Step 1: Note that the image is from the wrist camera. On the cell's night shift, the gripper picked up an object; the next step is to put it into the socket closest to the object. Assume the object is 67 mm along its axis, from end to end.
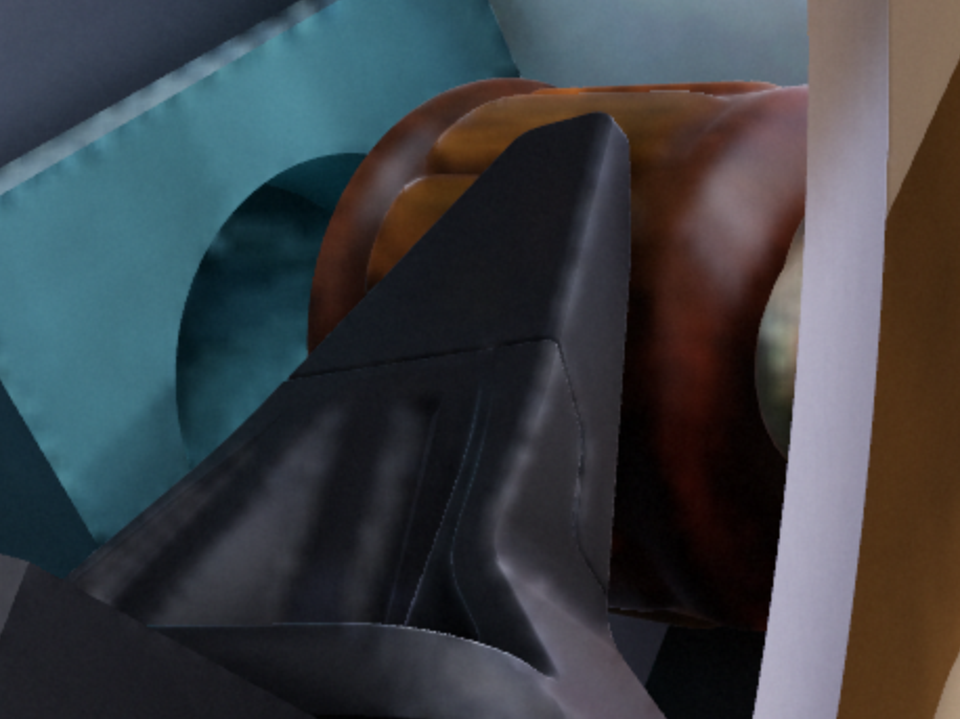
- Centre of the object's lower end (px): [498, 337]
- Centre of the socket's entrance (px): [379, 390]
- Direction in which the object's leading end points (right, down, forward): [-0.71, -0.04, 0.70]
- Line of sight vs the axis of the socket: 45°
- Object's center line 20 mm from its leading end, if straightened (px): [633, 321]
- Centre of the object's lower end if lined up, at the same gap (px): [505, 379]
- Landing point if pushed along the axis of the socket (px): [372, 352]
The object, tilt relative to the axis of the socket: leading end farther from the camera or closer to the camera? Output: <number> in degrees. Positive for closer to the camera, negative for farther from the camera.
-1
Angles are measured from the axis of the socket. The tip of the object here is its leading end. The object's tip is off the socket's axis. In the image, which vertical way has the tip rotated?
Up
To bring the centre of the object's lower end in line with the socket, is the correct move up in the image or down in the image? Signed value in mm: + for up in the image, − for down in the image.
-5
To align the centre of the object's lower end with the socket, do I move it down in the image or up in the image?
Down
